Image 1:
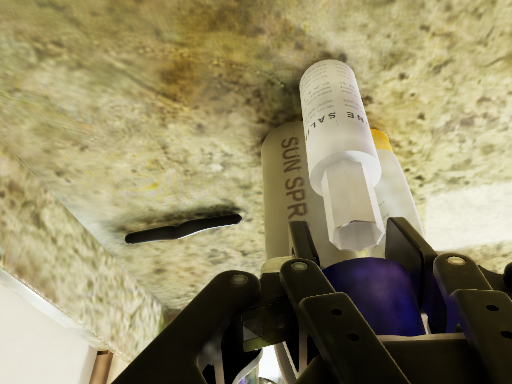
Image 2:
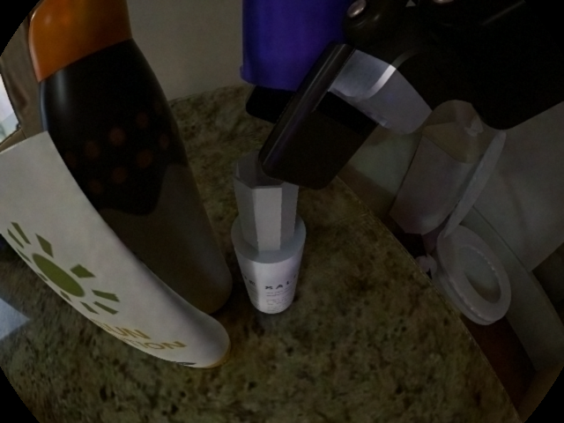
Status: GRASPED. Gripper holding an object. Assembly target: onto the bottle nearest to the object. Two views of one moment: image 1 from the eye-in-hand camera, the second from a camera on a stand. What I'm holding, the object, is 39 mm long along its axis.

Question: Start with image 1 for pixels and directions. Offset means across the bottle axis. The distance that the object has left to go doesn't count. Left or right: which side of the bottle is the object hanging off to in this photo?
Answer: left

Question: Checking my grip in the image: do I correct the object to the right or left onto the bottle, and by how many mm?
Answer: Right, 2.5 mm

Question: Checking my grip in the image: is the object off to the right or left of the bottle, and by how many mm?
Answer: Left, 2.5 mm

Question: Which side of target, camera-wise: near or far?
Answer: Near.

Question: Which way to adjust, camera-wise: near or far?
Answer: Far.

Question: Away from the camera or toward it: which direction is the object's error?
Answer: Toward the camera.
